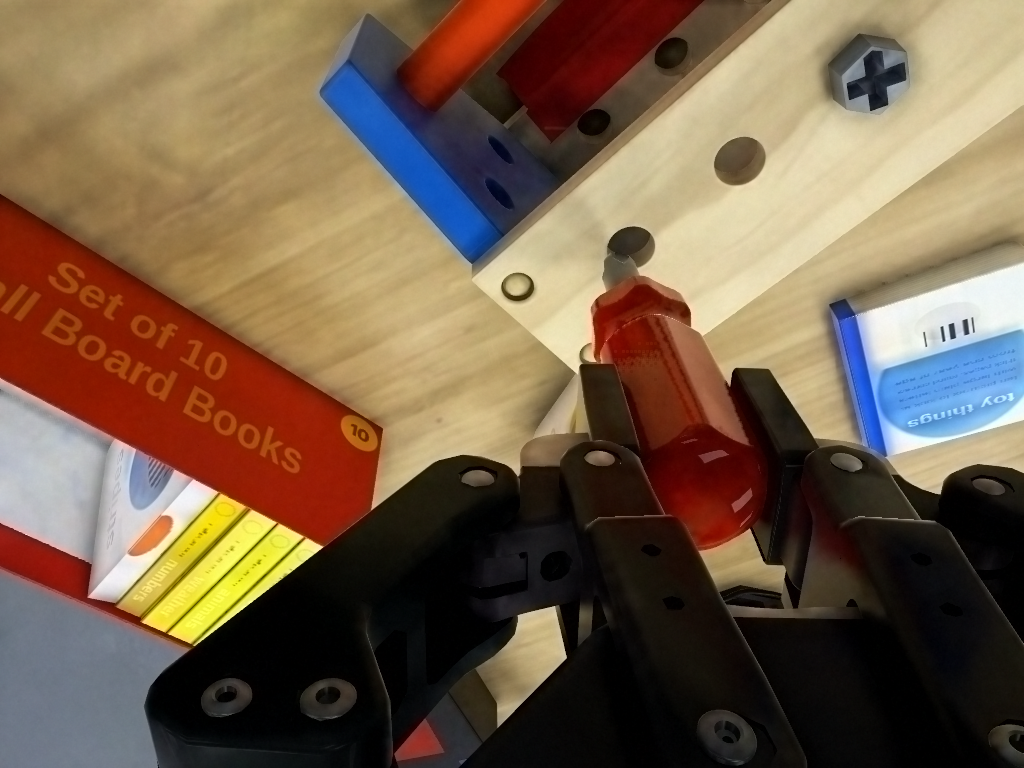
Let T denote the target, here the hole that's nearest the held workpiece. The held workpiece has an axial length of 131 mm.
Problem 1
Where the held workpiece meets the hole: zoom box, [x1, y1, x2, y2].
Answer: [530, 170, 690, 330]
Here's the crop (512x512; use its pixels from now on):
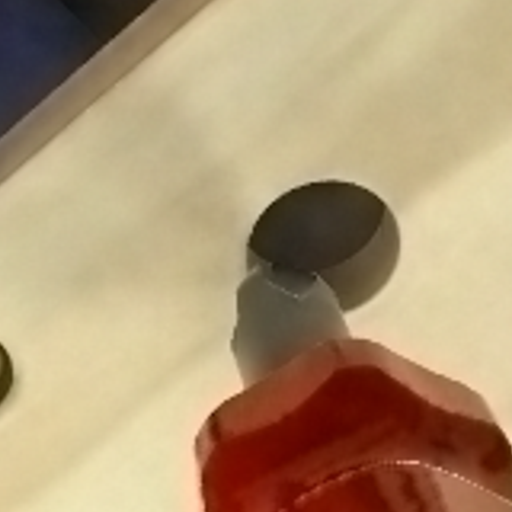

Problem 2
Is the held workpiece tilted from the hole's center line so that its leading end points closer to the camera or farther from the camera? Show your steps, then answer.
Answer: If it were straight, the held workpiece would be seen about 30° from end-on
It's seen about 19° from end-on
Its tail end leans 30 - 19 = 11° closer to the camera, so its leading end points farther from the camera
Answer: Farther

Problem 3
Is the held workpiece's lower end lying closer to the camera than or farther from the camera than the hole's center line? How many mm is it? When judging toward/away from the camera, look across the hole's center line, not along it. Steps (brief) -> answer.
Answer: Leading end at (268, 281), hole at (323, 250)
Gap along the axis ≈ 6.3 mm
Pushed straight in, it lands at (261, 249)
Its miss has a component of 18.1 px closer to the camera
Scale that way ≈ 9.06 px/mm
Offset = 18.1 / 9.06 = 2.0 mm
Answer: Closer, 2.0 mm

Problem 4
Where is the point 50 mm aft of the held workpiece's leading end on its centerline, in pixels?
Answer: (339, 477)

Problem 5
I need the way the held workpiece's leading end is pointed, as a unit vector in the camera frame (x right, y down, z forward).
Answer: [0.00, -0.44, 0.90]

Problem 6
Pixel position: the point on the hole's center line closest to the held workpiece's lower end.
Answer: (332, 282)
